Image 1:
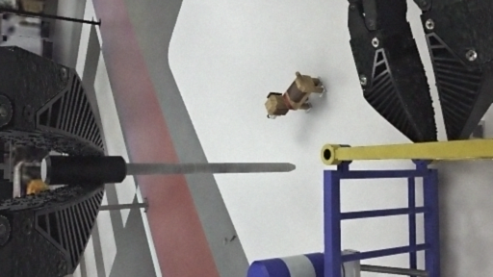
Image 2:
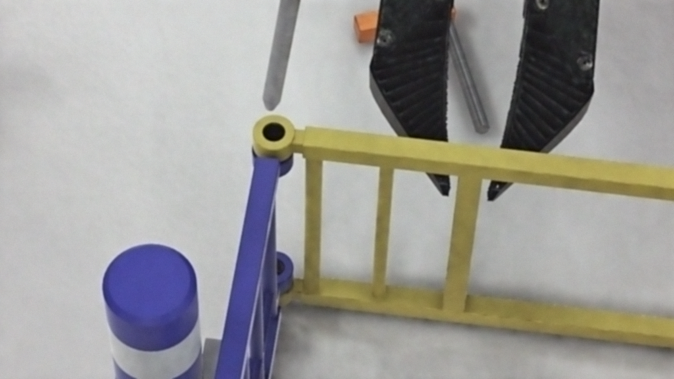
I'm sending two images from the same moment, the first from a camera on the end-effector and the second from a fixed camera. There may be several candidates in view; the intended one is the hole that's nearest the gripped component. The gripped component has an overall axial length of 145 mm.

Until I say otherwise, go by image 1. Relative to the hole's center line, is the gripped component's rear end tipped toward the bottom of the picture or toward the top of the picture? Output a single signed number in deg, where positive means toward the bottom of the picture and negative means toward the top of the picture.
0
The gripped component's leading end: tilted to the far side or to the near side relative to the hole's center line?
Far side
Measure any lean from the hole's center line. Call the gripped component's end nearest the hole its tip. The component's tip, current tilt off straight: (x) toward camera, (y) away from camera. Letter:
y
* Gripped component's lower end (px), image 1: (294, 167)
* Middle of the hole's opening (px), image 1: (327, 154)
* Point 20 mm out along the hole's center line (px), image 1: (302, 154)
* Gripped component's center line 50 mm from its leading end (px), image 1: (227, 168)
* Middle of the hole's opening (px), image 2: (273, 132)
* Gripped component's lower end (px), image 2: (270, 106)
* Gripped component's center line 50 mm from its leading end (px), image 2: (287, 16)
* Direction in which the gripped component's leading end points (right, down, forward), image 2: [-0.13, 0.51, 0.85]
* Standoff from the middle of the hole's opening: 27.2 mm
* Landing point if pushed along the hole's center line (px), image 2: (270, 152)
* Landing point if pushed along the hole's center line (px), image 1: (327, 166)
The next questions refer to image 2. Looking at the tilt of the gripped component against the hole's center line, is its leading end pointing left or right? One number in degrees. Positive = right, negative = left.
-6
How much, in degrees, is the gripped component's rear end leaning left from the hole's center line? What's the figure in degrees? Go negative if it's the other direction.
-6
